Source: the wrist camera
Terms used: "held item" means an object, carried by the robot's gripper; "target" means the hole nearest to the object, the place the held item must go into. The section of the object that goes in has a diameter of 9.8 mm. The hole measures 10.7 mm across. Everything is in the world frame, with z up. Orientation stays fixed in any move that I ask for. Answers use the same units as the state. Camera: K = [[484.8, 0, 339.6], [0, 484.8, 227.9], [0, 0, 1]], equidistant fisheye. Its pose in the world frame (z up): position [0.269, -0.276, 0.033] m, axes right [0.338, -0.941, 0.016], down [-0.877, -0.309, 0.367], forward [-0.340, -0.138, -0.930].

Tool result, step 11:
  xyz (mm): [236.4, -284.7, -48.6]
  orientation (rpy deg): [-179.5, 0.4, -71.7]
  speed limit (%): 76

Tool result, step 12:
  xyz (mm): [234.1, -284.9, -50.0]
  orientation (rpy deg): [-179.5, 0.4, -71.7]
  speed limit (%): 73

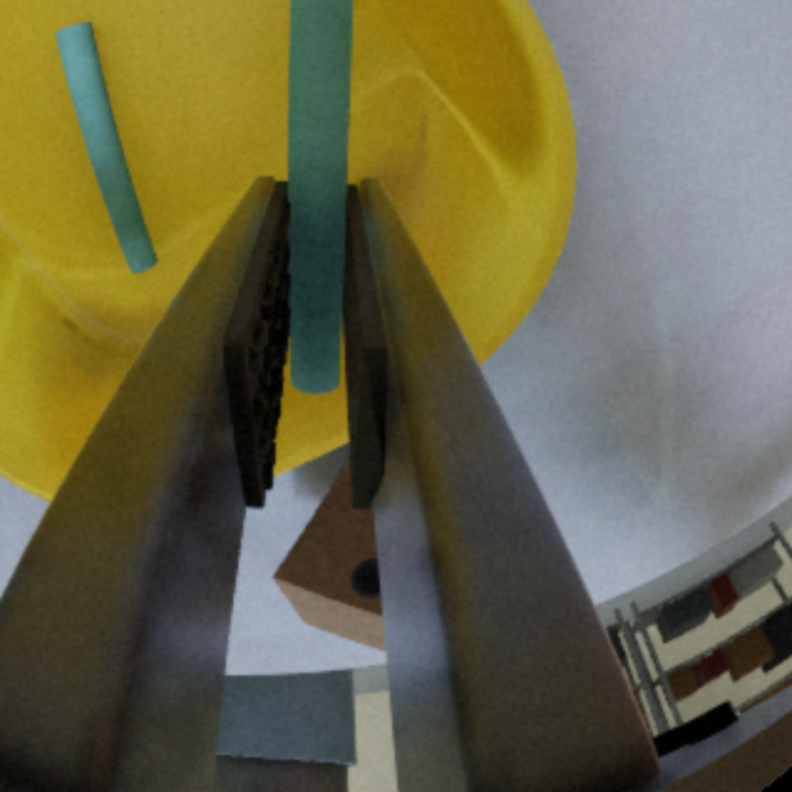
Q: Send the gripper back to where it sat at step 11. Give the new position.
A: [236.4, -284.7, -48.6]
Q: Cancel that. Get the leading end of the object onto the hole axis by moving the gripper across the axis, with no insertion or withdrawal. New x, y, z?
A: [234.1, -285.0, -45.2]
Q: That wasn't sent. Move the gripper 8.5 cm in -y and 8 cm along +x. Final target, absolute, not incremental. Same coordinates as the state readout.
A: [314.1, -369.9, -50.0]
